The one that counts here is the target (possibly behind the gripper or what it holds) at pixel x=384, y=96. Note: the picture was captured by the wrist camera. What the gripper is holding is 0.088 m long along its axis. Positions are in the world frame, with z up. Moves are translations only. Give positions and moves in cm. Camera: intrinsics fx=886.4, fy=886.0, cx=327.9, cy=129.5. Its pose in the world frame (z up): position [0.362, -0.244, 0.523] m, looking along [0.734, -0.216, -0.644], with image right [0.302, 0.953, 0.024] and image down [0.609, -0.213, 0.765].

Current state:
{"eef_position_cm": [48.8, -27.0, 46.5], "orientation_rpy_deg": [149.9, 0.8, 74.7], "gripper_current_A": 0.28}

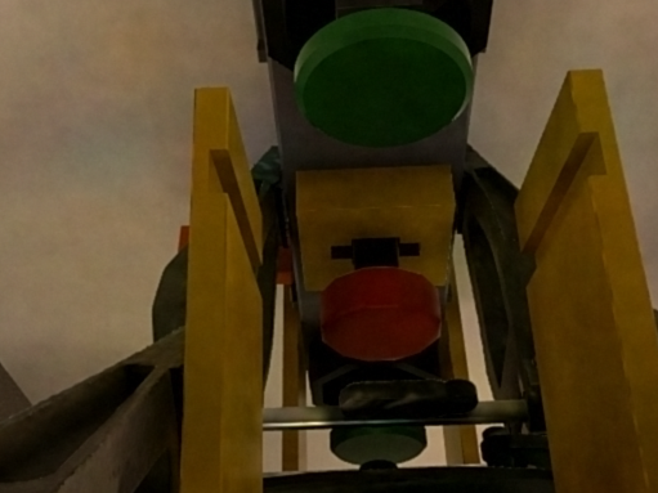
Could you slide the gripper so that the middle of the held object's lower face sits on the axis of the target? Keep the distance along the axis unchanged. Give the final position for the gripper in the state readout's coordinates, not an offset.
[48.8, -27.0, 46.5]
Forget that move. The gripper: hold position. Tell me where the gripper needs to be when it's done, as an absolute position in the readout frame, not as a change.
[48.8, -27.0, 46.5]
